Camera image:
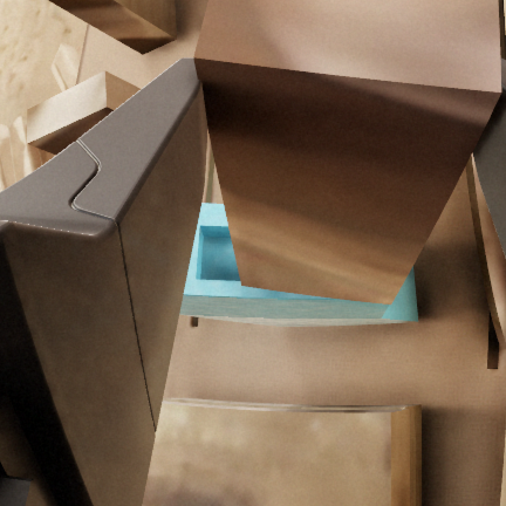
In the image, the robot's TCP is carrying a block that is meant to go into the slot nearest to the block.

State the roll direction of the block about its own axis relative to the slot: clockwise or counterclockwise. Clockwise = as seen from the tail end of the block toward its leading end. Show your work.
Across its leading end, its midline runs from (246, 259) to (393, 277)
Matched to the slot, that would run from (245, 268) to (394, 268)
So it's rolled about 7° clockwise
Answer: Clockwise

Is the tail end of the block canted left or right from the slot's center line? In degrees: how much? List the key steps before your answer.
Leading end at (320, 269)
50 mm back along its center line: (329, 206)
If it were straight, that would be at (329, 208)
The difference has a component of 0.4 px left
At about 4.55 px/mm, that's 0.4 / 4.55 = 0.1 mm
Its tail end leans asin(0.1 / 50) = 0° that way
Answer: 0°

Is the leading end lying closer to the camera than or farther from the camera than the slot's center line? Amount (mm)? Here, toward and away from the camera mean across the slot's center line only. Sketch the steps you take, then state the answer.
Leading end at (320, 269), slot at (271, 254)
Gap along the axis ≈ 4.8 mm
Pushed straight in, it lands at (319, 274)
Its miss has a component of 17.8 px closer to the camera
Scale that way ≈ 3.25 px/mm
Offset = 17.8 / 3.25 = 5.5 mm
Answer: 5.5 mm closer

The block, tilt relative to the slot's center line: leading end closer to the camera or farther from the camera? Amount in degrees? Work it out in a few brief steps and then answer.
Leading end at (320, 269)
50 mm back along its center line: (329, 206)
If it were straight, that would be at (329, 208)
The difference has a component of 2.0 px farther from the camera
At about 4.2 px/mm, that's 2.0 / 4.2 = 0.5 mm
Its tail end leans asin(0.5 / 50) = 1° that way, so its leading end points closer to the camera
Answer: 1° closer

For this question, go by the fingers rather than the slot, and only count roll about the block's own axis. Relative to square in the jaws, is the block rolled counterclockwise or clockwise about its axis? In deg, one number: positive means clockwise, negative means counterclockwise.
10
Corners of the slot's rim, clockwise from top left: (199, 225), (344, 228), (345, 282), (195, 279)
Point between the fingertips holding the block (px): (327, 87)
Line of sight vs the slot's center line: 17°
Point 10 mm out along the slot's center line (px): (270, 244)
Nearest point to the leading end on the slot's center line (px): (270, 249)
